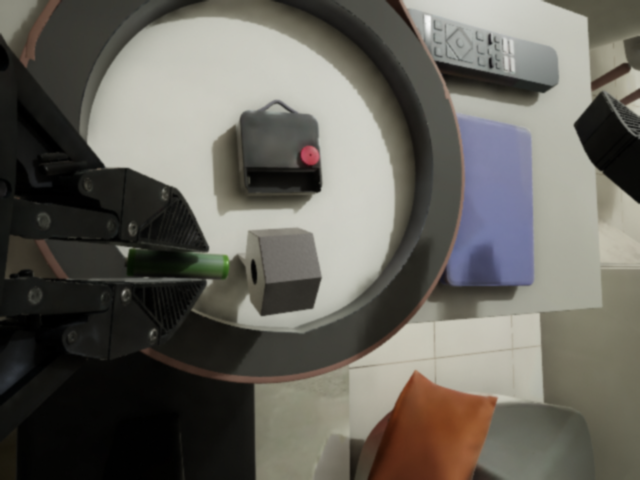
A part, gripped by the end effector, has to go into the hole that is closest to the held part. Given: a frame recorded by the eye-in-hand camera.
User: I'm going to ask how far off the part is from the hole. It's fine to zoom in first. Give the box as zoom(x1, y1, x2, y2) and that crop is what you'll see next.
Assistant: zoom(100, 160, 260, 320)
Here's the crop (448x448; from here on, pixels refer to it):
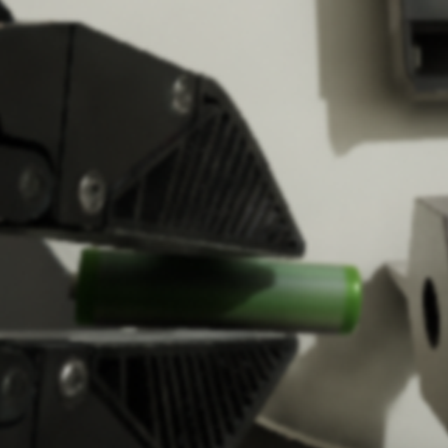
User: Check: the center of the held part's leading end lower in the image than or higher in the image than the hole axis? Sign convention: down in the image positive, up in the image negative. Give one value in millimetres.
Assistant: -4
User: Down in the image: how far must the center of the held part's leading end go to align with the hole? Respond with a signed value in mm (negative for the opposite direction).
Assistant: 4
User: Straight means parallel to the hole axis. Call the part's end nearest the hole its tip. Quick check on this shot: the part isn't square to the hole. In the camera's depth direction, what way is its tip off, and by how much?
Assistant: Away from the camera, 4°
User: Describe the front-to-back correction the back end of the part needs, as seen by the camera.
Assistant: Leaning away from the camera
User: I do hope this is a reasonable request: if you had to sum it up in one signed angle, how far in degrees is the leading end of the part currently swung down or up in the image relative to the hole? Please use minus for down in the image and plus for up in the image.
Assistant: -8°
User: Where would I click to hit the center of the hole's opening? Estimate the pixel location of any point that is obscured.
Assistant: [431, 313]
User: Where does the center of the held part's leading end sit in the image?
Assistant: [355, 300]
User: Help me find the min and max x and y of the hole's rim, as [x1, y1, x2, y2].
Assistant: [422, 277, 439, 349]
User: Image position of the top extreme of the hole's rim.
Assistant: [427, 276]
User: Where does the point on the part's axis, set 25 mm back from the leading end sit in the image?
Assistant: [221, 293]
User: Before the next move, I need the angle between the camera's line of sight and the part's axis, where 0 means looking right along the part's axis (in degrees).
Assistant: 78
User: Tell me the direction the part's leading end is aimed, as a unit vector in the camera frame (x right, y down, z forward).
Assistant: [0.90, 0.09, 0.44]
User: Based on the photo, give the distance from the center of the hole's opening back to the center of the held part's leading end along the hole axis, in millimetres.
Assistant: 15
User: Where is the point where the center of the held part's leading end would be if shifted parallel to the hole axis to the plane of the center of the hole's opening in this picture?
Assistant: [429, 293]
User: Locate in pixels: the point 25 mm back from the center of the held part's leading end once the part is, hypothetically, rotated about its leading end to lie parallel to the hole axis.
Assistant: [220, 313]
